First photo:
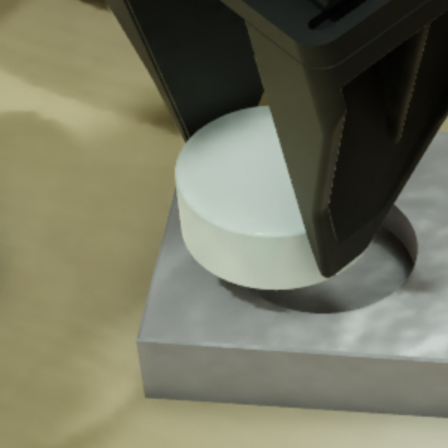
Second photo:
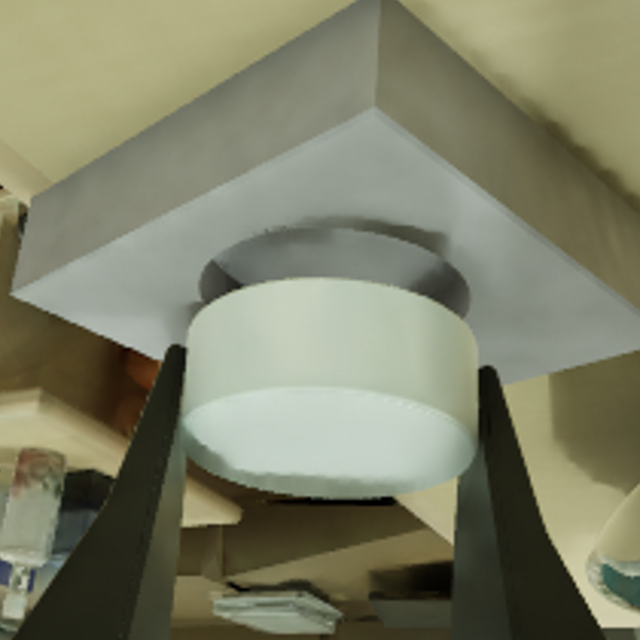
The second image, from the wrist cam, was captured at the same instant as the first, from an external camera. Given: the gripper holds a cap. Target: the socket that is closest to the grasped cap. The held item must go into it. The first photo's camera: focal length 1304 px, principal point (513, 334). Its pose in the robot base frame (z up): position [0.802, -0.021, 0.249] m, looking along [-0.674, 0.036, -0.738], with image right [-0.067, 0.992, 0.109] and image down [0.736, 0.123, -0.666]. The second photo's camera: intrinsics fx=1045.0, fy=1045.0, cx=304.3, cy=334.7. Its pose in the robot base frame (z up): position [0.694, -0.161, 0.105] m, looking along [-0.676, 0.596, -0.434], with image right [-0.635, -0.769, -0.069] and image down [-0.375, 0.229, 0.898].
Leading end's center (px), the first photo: (279, 221)
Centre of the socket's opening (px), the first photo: (323, 244)
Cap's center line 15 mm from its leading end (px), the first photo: (276, 172)
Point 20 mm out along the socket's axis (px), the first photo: (323, 183)
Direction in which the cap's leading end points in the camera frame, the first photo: [-0.09, 0.66, 0.74]
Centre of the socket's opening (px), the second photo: (333, 299)
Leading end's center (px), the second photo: (331, 349)
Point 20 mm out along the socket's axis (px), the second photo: (327, 407)
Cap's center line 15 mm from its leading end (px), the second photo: (326, 440)
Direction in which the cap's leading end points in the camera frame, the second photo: [0.06, -0.89, 0.45]
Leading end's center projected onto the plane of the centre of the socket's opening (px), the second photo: (337, 261)
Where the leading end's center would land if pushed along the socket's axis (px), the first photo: (280, 268)
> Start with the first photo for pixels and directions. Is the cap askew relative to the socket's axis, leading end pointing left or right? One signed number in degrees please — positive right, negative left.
1.4
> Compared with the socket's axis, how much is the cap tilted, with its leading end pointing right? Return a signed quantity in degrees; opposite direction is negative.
1.4
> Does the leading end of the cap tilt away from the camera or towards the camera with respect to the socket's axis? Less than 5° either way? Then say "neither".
neither
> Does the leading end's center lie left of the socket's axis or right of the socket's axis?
Left
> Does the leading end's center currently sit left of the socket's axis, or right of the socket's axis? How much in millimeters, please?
Left, 10.3 mm
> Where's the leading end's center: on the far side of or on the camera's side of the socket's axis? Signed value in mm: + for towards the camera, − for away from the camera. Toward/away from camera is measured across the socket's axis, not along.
8.4
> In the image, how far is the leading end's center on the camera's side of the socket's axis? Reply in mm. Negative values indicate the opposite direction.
8.4
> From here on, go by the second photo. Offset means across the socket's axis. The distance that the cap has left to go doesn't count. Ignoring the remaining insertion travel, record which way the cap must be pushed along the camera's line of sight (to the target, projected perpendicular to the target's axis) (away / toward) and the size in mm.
Away, 13.3 mm
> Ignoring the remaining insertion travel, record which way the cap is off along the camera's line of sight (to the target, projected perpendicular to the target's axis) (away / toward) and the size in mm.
Toward, 13.3 mm
